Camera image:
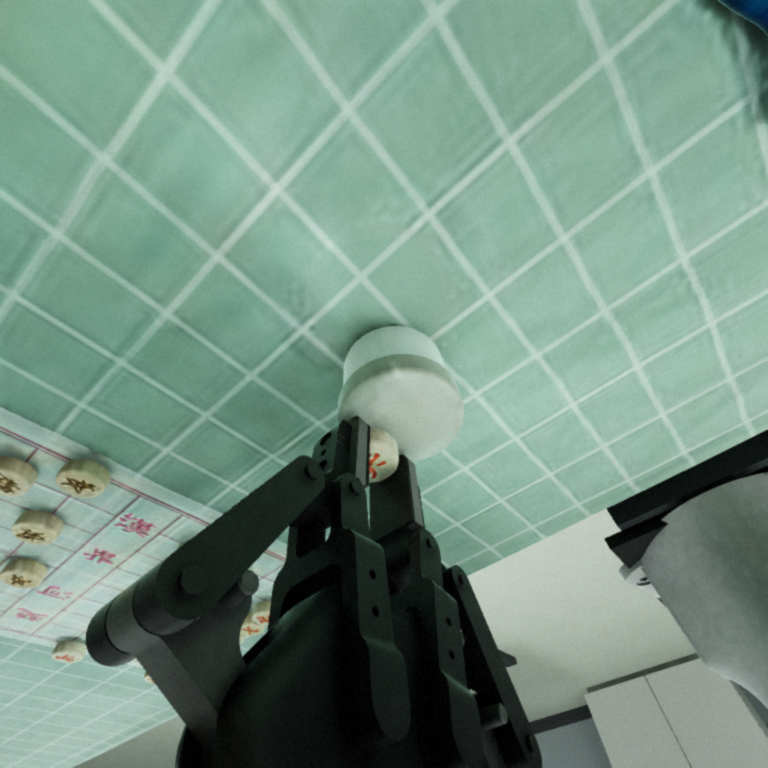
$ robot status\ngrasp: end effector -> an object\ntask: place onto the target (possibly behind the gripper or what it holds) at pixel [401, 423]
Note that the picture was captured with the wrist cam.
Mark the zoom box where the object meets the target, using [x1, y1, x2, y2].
[230, 270, 550, 590]
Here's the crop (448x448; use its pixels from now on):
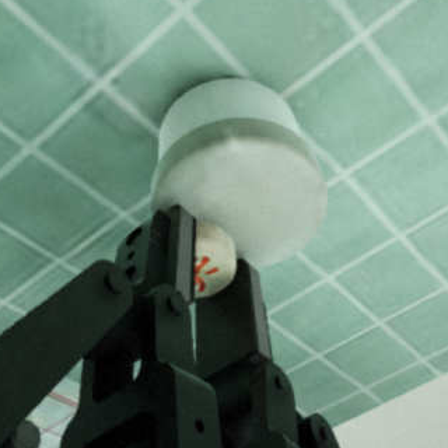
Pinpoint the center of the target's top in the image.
(240, 214)
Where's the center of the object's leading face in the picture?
(196, 249)
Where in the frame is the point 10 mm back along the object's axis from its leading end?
(195, 271)
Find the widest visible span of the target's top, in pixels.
176
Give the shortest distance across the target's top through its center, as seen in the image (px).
130
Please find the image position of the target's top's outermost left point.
(153, 224)
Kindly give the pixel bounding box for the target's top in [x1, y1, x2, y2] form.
[152, 142, 327, 274]
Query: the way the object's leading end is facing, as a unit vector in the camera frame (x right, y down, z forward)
[-0.01, -0.54, 0.84]
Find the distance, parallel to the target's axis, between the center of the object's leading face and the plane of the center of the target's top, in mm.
2 mm
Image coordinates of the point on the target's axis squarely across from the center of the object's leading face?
(241, 218)
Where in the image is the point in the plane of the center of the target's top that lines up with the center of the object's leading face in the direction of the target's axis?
(195, 245)
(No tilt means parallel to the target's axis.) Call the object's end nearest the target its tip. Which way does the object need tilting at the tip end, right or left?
Left
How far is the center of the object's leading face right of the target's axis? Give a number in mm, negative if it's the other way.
-15
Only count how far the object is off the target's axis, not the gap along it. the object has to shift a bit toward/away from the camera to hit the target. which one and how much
toward, 11 mm
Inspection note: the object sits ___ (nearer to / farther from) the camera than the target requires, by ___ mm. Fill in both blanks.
Farther from, 11 mm
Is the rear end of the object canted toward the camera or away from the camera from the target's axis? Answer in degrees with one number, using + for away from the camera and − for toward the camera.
-3.6
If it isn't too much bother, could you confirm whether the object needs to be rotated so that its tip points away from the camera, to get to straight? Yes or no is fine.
No
